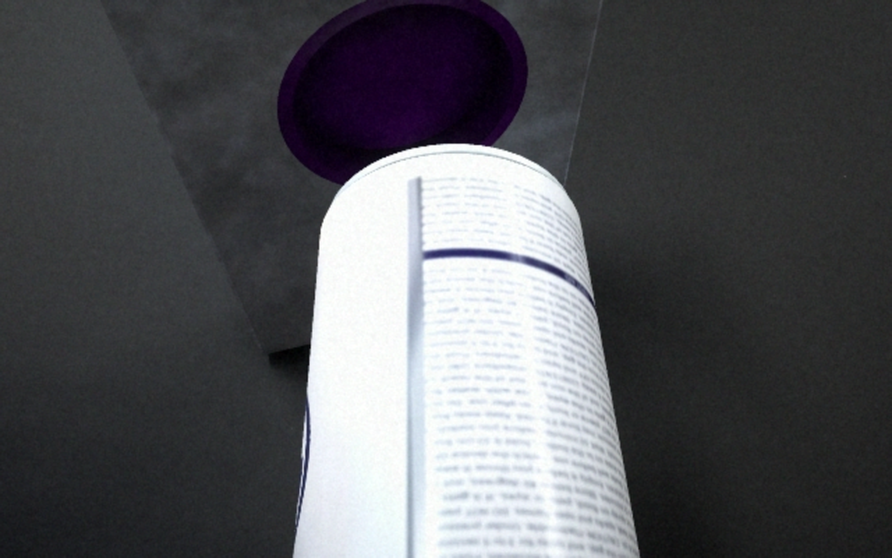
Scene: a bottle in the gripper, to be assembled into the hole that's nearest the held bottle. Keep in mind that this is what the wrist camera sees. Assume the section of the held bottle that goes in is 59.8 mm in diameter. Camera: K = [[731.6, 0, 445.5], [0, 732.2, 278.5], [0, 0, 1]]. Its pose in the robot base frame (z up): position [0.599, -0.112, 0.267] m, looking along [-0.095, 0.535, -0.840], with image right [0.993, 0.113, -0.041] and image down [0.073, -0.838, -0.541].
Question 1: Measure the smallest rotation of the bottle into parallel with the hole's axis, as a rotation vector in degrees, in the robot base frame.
[2, 1, 13]

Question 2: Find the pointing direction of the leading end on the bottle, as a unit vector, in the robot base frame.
[-0.15, 0.99, -0.04]

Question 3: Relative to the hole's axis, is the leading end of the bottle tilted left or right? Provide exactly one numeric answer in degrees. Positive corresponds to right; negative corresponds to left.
+13

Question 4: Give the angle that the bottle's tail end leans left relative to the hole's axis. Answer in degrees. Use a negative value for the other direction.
+13

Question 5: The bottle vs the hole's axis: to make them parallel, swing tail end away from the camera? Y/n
Yes

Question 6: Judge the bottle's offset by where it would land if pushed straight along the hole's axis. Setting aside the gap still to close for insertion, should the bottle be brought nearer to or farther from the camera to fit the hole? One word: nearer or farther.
farther

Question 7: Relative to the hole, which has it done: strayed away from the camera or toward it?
toward

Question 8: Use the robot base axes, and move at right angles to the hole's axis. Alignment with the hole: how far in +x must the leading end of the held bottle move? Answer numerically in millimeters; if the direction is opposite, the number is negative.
+1.0

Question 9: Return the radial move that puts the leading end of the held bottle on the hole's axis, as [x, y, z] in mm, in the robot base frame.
[1.0, 0.4, -6.4]
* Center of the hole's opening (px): (406, 103)
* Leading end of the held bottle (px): (450, 231)
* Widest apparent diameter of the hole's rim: 228 px
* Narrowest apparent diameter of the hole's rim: 169 px
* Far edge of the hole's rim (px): (430, 173)
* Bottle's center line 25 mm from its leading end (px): (454, 321)
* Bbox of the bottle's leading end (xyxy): [326, 142, 573, 299]
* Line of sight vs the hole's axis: 44 deg
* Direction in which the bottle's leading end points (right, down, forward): [-0.03, -0.82, 0.58]
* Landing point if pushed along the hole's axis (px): (400, 86)
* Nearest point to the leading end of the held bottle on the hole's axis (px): (455, 245)
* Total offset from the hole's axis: 6.5 mm
